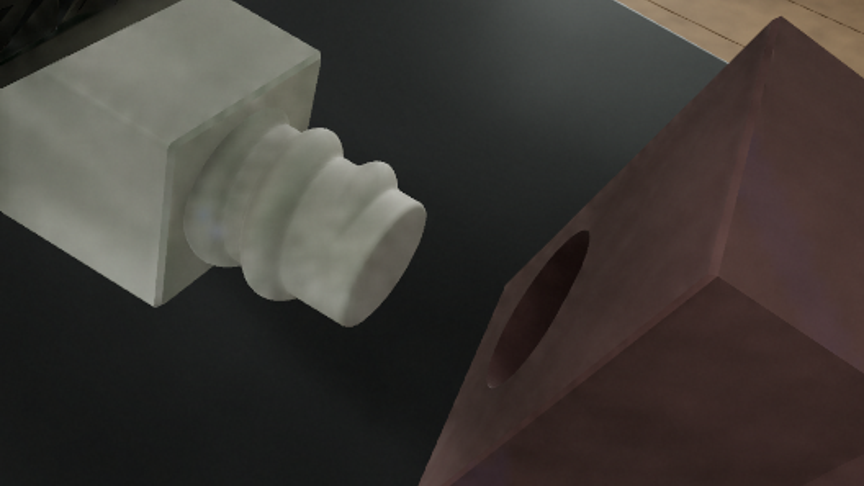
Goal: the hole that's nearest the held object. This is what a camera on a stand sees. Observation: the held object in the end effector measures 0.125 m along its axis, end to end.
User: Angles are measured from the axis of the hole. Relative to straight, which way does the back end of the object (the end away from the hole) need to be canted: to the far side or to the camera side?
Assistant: Camera side
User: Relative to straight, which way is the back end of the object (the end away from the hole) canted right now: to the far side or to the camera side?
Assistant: Far side
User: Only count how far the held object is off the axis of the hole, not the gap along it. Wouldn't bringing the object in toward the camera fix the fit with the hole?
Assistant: Yes
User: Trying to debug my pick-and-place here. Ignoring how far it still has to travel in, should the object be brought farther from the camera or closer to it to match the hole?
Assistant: Closer
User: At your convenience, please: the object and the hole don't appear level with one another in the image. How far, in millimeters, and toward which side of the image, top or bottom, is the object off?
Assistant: Toward the bottom, 6 mm
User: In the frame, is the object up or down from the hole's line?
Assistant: It's down from the line in the frame.
